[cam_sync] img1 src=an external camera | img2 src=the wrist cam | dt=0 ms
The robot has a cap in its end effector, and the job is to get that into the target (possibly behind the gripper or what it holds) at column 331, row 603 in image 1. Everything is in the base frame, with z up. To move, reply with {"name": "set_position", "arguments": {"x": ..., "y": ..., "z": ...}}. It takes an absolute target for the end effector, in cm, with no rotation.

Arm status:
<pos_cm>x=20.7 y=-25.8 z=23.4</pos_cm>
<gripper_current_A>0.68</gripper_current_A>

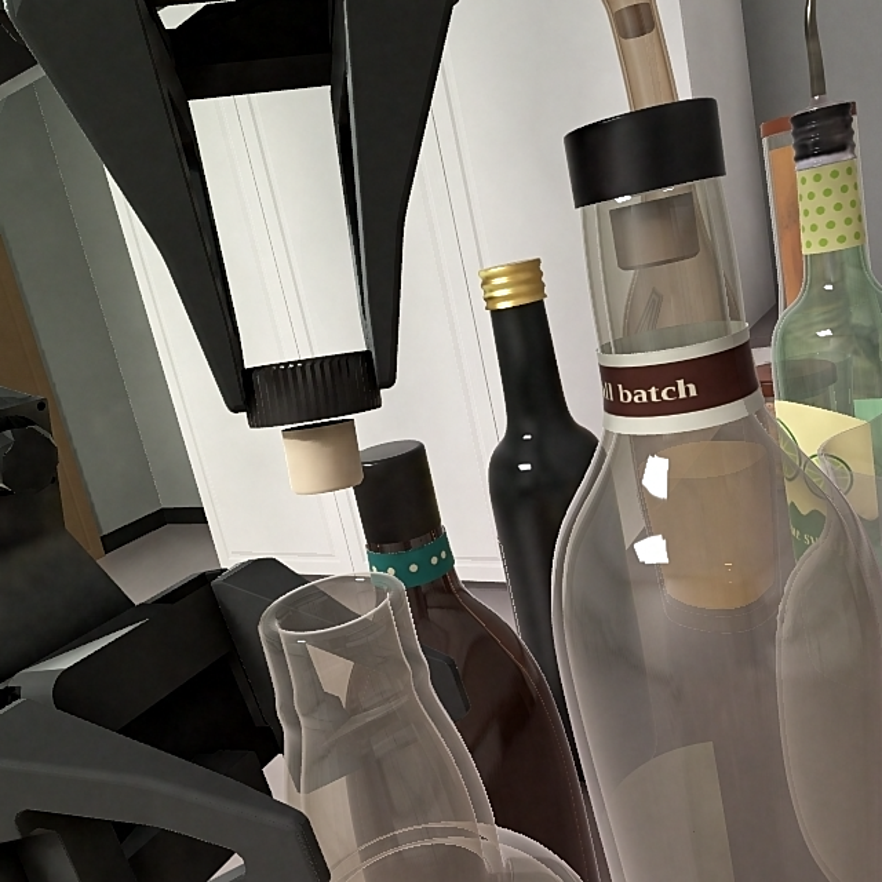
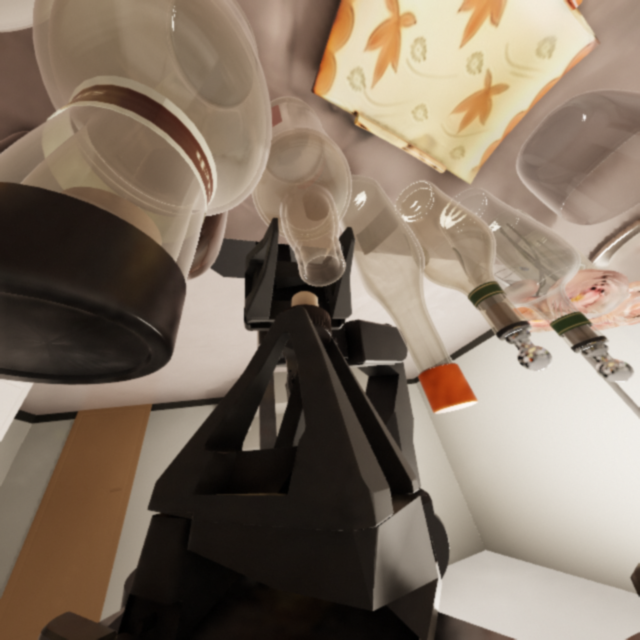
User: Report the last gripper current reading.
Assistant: 0.68 A
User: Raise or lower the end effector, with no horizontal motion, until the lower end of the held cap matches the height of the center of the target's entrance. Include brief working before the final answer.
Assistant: Now at x=20.7 y=-25.8 z=23.4
Move by x=0.0 y=0.0 z=-2.0
x: 20.7 + 0.0 = 20.7
y: -25.8 + 0.0 = -25.8
z: 23.4 - 2.0 = 21.4
Final answer: {"name": "set_position", "arguments": {"x": 20.7, "y": -25.8, "z": 21.4}}
